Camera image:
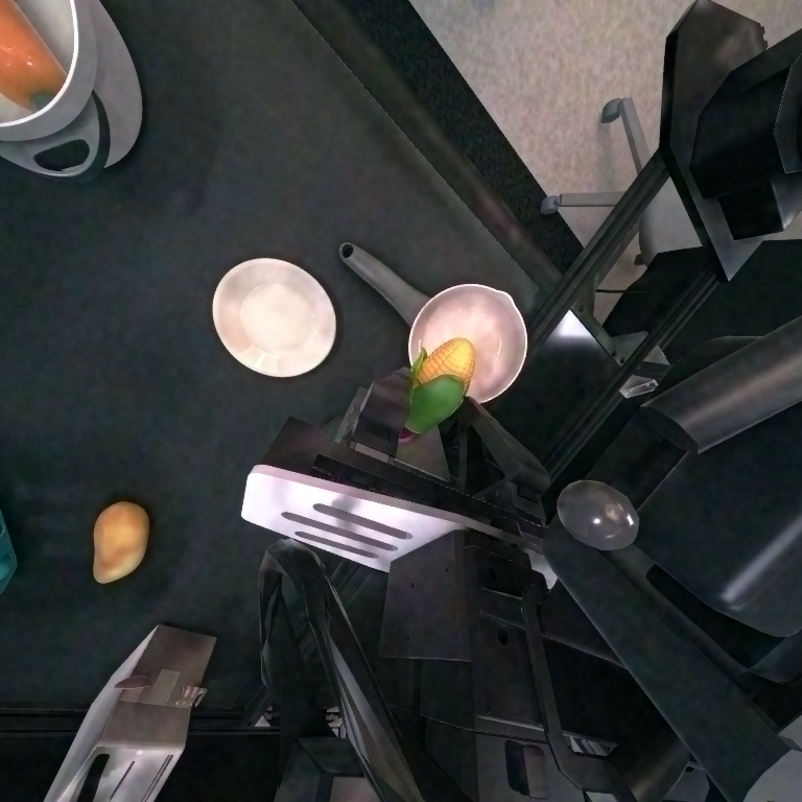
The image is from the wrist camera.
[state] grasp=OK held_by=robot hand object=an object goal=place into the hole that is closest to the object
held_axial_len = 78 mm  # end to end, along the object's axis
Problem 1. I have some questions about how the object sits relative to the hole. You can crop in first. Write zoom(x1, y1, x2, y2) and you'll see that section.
zoom(270, 260, 500, 490)
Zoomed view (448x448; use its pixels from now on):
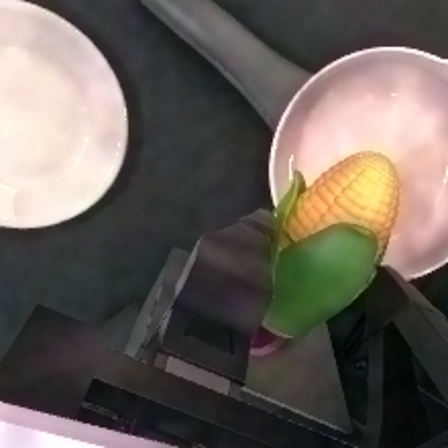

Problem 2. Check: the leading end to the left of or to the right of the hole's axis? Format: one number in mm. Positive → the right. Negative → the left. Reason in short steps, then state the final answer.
Leading end at (275, 319), hole at (233, 310)
Gap along the axis ≈ 9.0 mm
Pushed straight in, it lands at (265, 335)
Its miss has a component of 40.0 px to the right
Scale that way ≈ 2.35 px/mm
Offset = 40.0 / 2.35 = 17.0 mm
Answer: 17.0
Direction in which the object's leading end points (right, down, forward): [-0.47, 0.76, 0.44]
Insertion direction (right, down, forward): [-0.48, 0.78, 0.41]
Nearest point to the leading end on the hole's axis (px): (243, 294)
